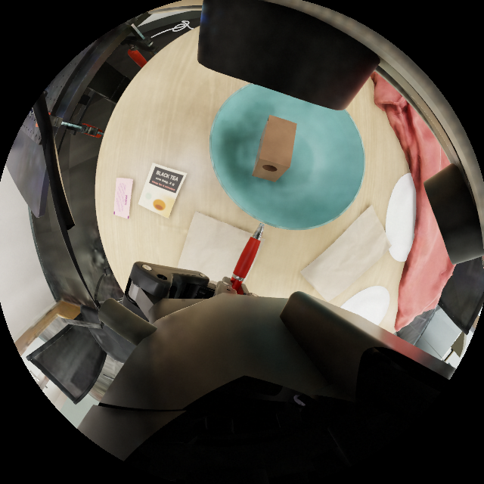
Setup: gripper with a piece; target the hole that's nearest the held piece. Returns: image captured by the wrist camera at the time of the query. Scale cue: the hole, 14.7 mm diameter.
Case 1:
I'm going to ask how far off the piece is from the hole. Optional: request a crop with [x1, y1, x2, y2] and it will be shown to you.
[180, 150, 320, 290]
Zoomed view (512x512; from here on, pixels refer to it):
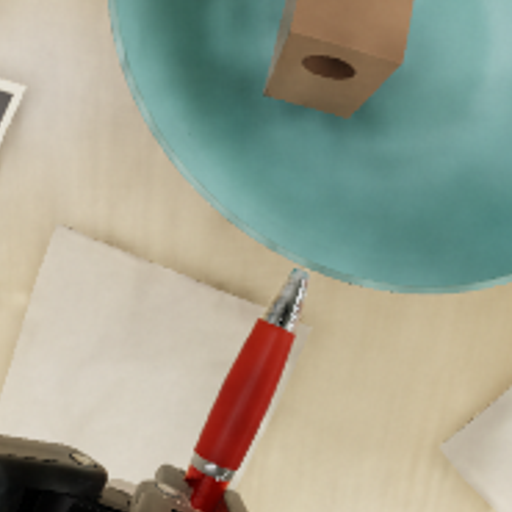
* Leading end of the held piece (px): x=302, y=270
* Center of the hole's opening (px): x=328, y=67
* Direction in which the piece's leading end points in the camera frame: [0.41, -0.91, -0.07]
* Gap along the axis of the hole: 55 mm
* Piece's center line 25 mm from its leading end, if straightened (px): x=279, y=369
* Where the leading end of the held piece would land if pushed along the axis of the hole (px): x=346, y=67
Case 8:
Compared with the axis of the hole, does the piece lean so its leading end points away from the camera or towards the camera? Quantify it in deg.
1 degree towards
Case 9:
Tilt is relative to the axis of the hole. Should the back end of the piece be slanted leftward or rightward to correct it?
It should be slanted rightward.
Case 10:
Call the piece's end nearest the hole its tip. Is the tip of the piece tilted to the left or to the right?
The tip is tilted to the right.
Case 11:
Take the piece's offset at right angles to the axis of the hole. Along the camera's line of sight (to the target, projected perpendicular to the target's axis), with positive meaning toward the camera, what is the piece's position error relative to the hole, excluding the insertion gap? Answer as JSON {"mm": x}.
{"mm": 3}
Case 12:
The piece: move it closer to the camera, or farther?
Farther
